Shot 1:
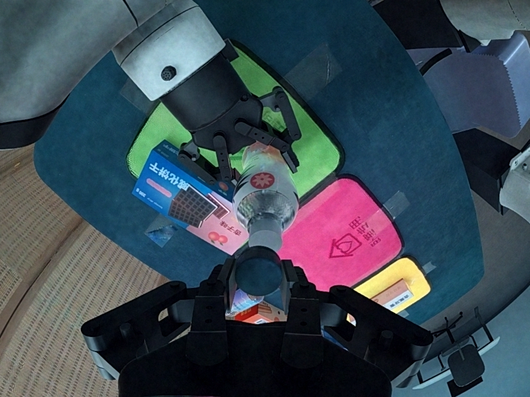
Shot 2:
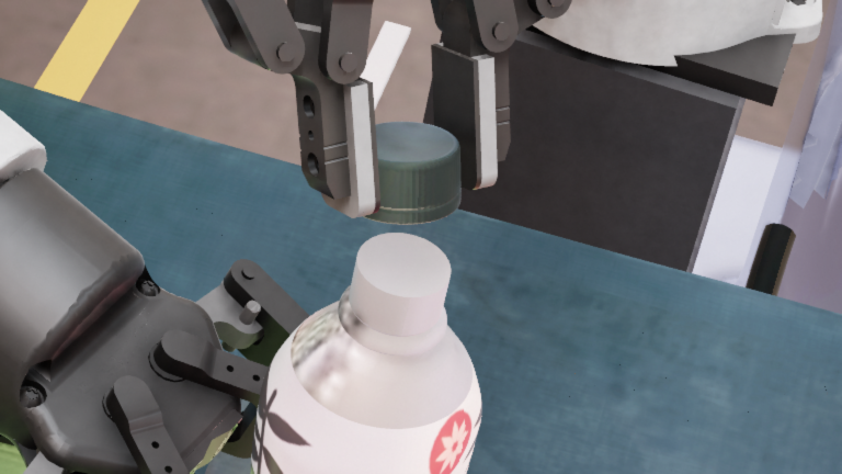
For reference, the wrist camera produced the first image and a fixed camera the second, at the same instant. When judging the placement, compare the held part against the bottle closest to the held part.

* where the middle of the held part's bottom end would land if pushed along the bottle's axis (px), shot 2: [389, 266]
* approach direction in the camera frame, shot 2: [-0.16, 0.75, 0.64]
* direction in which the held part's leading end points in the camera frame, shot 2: [-0.02, 0.90, 0.44]
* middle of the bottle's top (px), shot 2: [404, 264]
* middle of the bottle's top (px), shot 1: [265, 243]
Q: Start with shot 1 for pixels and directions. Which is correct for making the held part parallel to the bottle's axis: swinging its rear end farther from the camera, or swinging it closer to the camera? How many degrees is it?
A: 17° farther
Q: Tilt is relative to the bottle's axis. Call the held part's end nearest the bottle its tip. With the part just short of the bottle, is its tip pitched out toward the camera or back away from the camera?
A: Back away from the camera
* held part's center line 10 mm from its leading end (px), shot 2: [403, 167]
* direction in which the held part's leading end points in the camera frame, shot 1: [-0.01, -0.24, 0.97]
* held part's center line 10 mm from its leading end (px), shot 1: [258, 272]
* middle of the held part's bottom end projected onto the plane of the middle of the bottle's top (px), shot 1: [259, 242]
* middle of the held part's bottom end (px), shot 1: [258, 265]
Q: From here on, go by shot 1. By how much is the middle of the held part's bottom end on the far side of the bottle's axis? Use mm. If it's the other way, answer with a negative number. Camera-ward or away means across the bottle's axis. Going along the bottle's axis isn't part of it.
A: -0.6
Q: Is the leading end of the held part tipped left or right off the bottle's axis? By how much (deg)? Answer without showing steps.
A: 0°
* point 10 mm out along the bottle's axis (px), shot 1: [265, 252]
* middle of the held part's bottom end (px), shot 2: [403, 200]
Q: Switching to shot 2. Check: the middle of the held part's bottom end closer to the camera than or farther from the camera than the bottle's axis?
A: closer
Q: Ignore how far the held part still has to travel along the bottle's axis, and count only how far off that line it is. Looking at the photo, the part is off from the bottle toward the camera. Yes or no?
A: Yes
